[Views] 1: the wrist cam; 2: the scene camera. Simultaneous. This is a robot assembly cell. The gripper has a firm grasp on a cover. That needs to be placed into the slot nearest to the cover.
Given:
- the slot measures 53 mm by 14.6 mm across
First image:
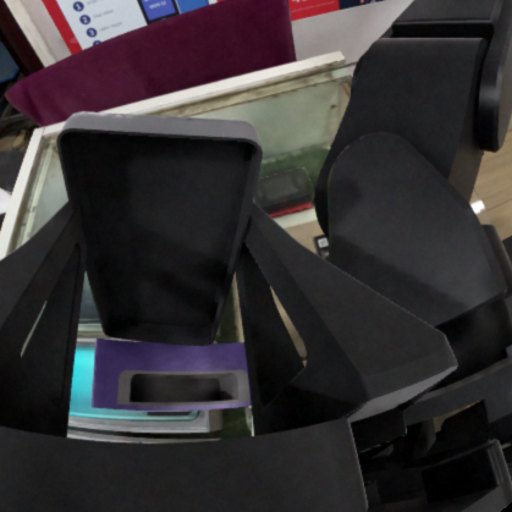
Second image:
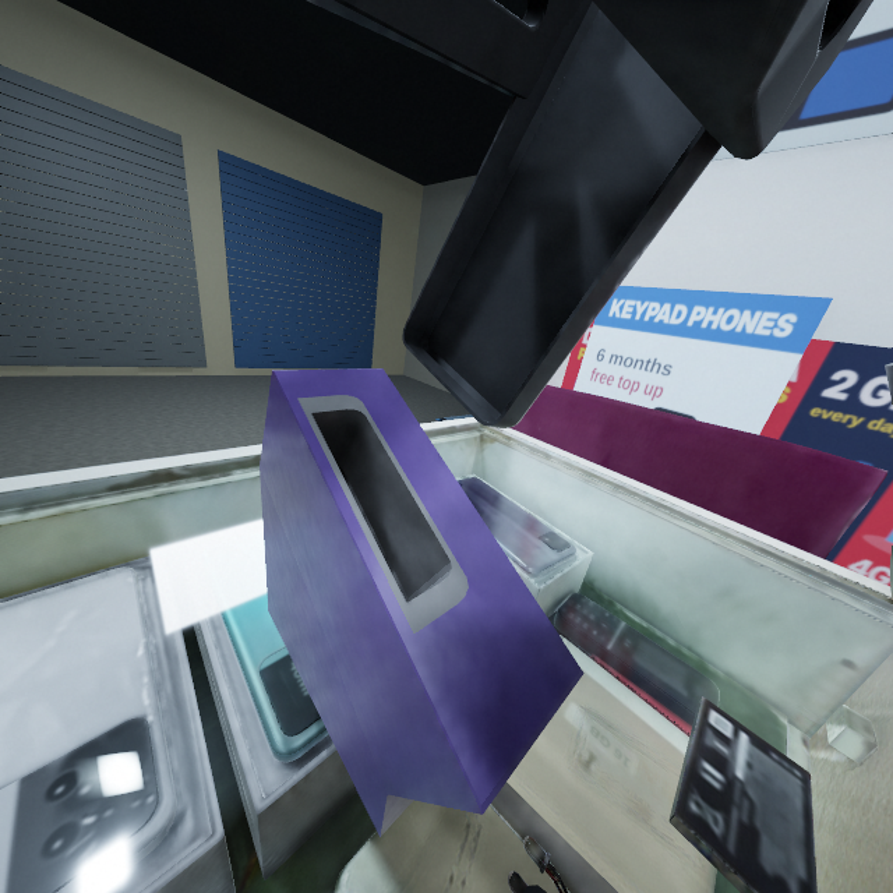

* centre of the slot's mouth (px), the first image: [186, 388]
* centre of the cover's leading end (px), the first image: [159, 334]
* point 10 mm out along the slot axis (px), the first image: [191, 387]
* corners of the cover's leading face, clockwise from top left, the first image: [111, 320], [209, 328], [208, 346], [107, 337]
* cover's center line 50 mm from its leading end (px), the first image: [159, 276]
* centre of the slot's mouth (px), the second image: [379, 487]
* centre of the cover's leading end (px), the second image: [449, 383]
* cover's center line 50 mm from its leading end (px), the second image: [562, 189]
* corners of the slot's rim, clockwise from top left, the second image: [311, 413], [360, 407], [457, 572], [406, 602]
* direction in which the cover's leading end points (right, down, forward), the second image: [-0.49, 0.76, 0.42]
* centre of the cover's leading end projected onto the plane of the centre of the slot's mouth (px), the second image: [423, 425]
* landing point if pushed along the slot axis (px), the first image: [152, 341]
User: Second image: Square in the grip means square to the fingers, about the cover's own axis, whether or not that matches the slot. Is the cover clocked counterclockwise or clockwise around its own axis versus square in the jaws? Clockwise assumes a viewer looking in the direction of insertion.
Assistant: clockwise
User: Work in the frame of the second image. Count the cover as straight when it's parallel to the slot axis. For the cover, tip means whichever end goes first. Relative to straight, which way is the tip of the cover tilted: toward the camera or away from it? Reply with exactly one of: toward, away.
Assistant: toward
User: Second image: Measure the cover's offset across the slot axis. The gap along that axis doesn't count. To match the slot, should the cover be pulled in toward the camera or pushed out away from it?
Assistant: Pulled in
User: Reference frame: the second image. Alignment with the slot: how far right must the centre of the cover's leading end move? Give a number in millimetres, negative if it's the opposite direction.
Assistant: -2
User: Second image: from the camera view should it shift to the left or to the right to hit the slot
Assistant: to the left
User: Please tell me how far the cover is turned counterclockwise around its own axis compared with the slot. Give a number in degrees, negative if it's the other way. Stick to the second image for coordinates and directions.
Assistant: -7
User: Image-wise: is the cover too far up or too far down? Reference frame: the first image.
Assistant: Too far up
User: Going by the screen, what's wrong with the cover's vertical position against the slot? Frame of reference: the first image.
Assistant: It's high
